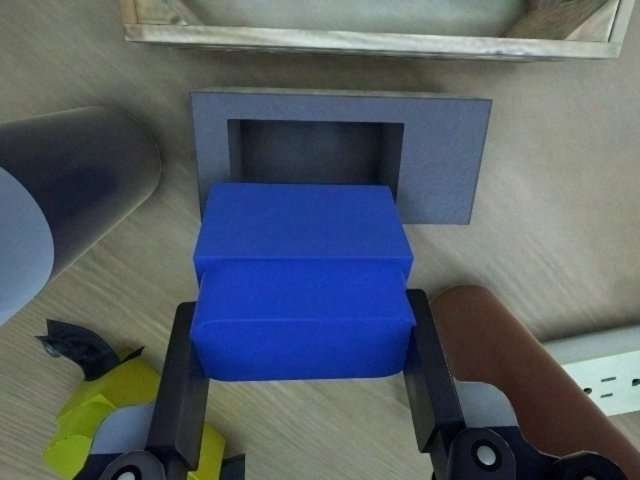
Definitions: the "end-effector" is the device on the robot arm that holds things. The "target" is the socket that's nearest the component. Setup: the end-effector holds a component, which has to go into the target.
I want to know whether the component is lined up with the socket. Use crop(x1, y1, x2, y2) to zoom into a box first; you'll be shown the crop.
crop(150, 80, 500, 430)
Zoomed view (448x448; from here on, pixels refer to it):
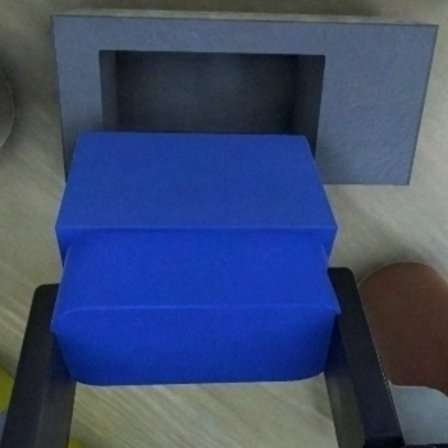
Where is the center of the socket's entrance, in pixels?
(212, 109)
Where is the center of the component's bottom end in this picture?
(193, 177)
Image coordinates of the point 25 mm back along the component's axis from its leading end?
(195, 237)
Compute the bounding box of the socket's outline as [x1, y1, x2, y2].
[98, 49, 326, 162]
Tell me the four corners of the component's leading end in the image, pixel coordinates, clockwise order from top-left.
(78, 131), (306, 135), (289, 217), (90, 216)
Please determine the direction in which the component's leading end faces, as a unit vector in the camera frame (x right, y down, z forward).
[-0.06, -0.65, 0.76]
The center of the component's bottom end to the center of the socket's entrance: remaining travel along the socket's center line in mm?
Can't tell exactly when looking along the axis: probably 0 to 10 mm. A look from the side would help.
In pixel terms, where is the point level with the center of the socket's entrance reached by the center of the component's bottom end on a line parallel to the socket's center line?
(192, 171)
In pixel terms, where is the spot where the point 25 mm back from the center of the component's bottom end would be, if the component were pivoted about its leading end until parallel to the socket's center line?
(195, 212)
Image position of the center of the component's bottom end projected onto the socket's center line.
(213, 113)
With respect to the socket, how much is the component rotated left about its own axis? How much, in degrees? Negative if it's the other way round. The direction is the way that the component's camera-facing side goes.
-1
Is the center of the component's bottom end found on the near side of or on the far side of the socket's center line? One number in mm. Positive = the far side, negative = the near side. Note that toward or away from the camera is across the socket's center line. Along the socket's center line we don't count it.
18.4
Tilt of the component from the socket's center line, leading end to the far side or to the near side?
near side
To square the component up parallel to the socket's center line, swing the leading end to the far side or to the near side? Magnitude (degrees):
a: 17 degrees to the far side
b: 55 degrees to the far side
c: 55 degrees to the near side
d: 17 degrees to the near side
a
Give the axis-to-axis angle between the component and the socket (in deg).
18
